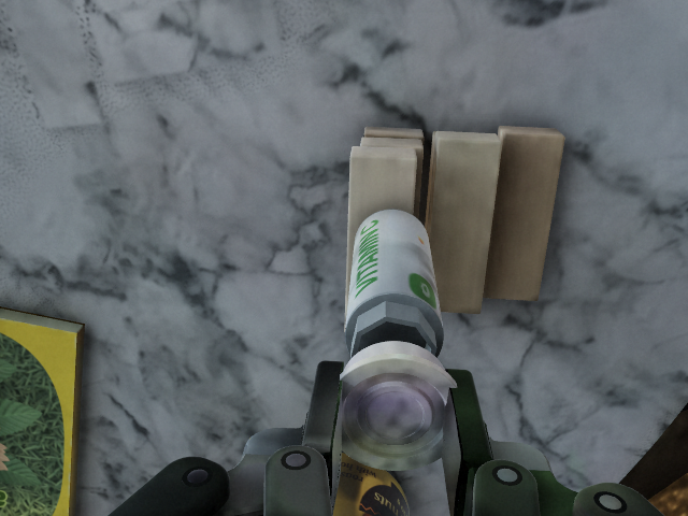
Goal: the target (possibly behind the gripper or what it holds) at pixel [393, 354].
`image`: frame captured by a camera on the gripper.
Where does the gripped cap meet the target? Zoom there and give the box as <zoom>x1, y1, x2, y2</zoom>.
<zoom>300, 290, 480, 470</zoom>
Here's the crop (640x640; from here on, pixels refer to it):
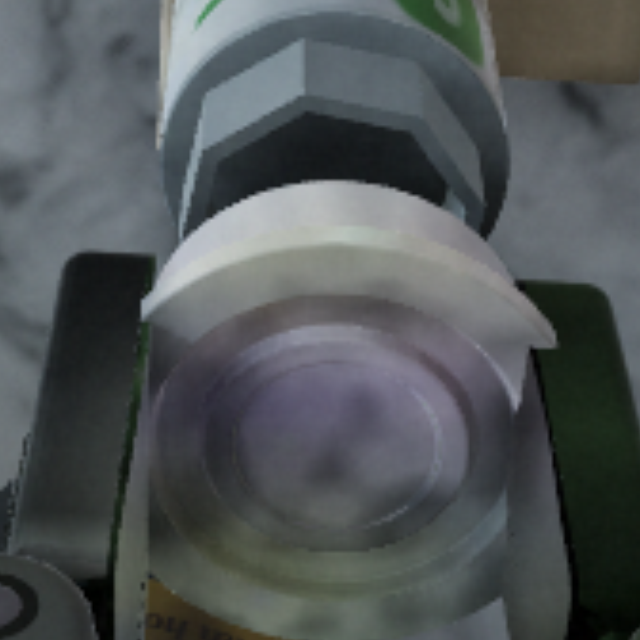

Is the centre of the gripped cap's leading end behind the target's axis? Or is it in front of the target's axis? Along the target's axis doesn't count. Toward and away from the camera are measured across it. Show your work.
Leading end at (334, 341), target at (330, 230)
Gap along the axis ≈ 7.2 mm
Pushed straight on, it lands at (333, 288)
Its miss has a component of 58.1 px away from the viewer
Scale that way ≈ 11.23 px/mm
Offset = 58.1 / 11.23 = 5.2 mm
Final answer: behind

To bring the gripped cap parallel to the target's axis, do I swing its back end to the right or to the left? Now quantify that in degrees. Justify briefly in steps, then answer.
Leading end at (334, 341)
10 mm back along its center line: (335, 425)
If it were straight, that would be at (336, 421)
The difference has a component of 0.6 px to the left
At about 14.14 px/mm, that's 0.6 / 14.14 = 0.0 mm
Its back end leans asin(0.0 / 10) = 0° that way
Final answer: 0 degrees

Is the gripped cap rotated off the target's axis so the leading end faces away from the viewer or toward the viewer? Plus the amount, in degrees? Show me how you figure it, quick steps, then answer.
If it were straight, the gripped cap would be seen about 34° from end-on
It's seen about 36° from end-on
Its back end leans 36 - 34 = 2° away from the viewer, so its leading end points toward the viewer
Final answer: toward, 2 degrees
